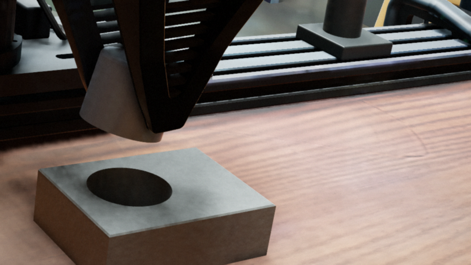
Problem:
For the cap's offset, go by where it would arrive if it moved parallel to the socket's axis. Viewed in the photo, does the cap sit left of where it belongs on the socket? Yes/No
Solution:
Yes
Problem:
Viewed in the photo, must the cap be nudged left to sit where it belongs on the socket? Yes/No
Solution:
No
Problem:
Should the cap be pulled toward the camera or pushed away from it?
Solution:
pulled
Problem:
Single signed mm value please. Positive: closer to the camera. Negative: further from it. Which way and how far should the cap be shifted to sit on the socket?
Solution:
2.7
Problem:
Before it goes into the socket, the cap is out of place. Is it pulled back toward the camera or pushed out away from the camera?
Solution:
Pushed out
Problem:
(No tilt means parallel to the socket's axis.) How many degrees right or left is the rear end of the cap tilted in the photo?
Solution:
11° right.
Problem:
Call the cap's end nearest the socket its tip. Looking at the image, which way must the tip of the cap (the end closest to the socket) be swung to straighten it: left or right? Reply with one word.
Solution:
right
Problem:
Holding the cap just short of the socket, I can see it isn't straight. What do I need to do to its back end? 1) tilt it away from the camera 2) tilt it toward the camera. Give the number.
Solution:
2
